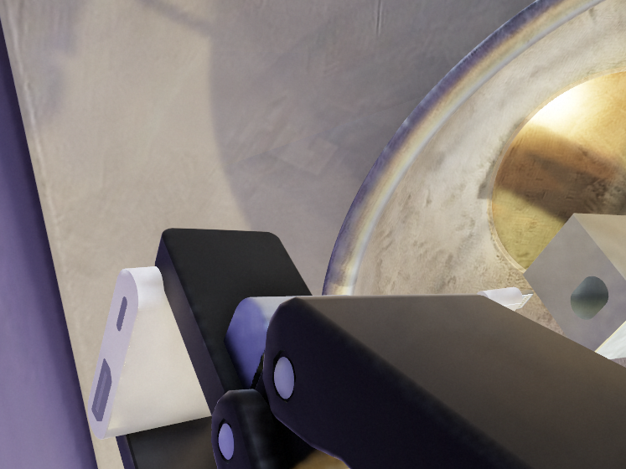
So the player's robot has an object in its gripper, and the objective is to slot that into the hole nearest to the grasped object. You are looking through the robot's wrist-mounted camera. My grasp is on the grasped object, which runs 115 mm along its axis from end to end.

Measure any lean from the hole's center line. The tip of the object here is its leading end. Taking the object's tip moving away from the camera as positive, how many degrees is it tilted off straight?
3°
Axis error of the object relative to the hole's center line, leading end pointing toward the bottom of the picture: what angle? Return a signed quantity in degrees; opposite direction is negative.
-4
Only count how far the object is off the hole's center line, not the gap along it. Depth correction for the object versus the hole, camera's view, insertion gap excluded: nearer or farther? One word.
nearer
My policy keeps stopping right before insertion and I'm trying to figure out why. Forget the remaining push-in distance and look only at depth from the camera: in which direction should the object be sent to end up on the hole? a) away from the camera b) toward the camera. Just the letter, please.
b
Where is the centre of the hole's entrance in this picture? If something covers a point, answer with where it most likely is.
[588, 298]
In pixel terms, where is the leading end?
[527, 298]
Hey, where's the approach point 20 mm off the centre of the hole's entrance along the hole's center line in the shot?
[541, 300]
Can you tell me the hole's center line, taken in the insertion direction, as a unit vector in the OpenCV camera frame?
[0.81, -0.04, 0.59]
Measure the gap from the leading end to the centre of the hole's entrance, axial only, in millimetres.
21.6 mm
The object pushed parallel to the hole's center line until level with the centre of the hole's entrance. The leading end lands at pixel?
[578, 296]
